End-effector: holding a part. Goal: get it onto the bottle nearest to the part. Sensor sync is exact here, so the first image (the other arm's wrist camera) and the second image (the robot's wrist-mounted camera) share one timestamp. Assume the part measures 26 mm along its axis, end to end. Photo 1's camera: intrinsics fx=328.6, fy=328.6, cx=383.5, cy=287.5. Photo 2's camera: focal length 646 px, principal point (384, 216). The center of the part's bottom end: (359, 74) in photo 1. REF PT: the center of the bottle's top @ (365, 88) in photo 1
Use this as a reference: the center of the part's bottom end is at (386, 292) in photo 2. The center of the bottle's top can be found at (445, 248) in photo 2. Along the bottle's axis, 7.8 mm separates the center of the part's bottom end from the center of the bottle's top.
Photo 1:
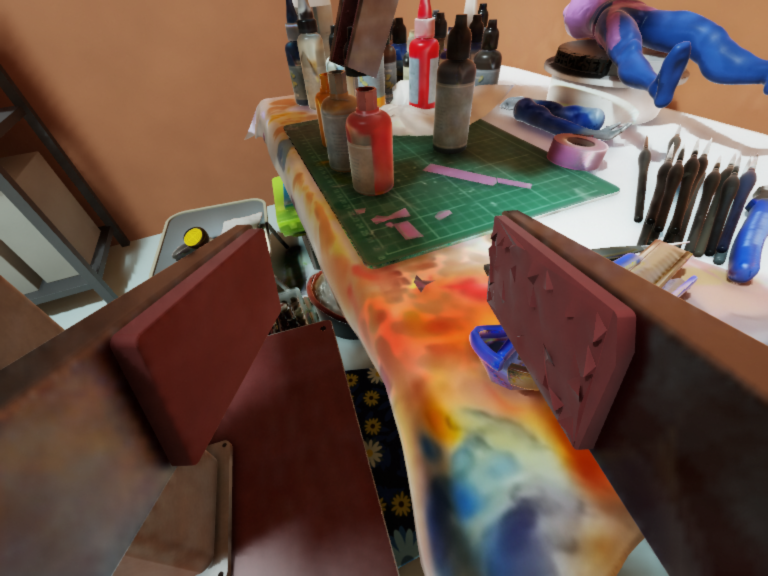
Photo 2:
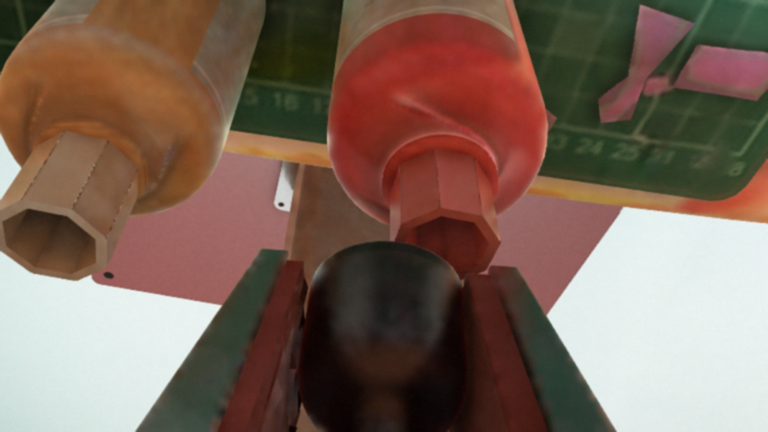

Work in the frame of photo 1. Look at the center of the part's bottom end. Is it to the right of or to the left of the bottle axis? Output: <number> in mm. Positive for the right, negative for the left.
-3.9

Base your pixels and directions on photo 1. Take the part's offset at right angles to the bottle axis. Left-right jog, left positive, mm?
-3.9 mm

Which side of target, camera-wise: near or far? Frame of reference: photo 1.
Far.

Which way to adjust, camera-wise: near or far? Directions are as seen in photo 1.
Near.

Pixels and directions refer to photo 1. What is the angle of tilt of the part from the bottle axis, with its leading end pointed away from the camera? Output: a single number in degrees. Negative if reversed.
-1.7

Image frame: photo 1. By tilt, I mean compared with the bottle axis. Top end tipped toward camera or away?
away
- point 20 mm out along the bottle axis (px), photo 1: (363, 54)
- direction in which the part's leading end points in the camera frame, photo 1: [0.05, 0.73, 0.68]
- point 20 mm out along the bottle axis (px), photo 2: (456, 377)
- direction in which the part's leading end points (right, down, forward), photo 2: [0.04, -0.67, 0.74]
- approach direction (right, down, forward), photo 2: [0.01, -0.68, 0.73]
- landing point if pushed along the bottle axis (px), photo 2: (386, 248)
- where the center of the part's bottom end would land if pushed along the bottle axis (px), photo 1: (360, 86)
